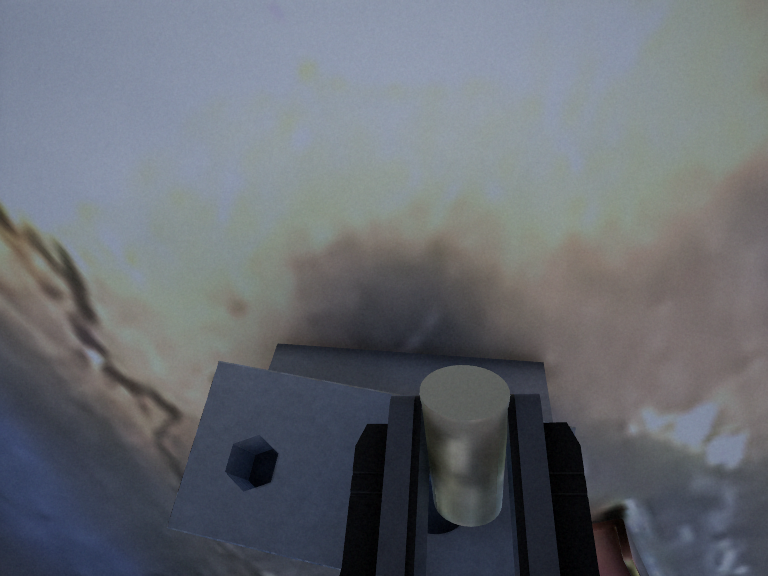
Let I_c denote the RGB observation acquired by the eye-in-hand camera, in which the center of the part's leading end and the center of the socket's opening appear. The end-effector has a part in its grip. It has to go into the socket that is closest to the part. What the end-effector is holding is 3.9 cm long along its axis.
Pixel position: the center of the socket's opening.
(433, 502)
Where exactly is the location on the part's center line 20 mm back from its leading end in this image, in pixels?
(466, 450)
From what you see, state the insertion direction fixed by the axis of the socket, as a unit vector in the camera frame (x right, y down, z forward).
[0.12, 0.38, 0.92]
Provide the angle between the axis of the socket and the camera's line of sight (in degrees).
5°
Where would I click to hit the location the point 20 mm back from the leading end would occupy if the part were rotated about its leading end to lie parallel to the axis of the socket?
(466, 494)
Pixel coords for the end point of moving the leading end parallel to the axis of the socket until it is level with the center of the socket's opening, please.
(468, 512)
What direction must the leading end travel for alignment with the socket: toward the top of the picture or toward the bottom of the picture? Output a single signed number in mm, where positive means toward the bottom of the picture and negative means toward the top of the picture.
-2.8
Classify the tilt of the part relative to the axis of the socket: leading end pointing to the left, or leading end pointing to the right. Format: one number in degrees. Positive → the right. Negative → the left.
-1
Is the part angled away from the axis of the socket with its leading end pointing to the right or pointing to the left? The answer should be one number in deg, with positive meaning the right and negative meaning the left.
-1
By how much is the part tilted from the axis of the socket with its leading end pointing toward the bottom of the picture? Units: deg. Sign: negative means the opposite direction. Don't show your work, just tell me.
28
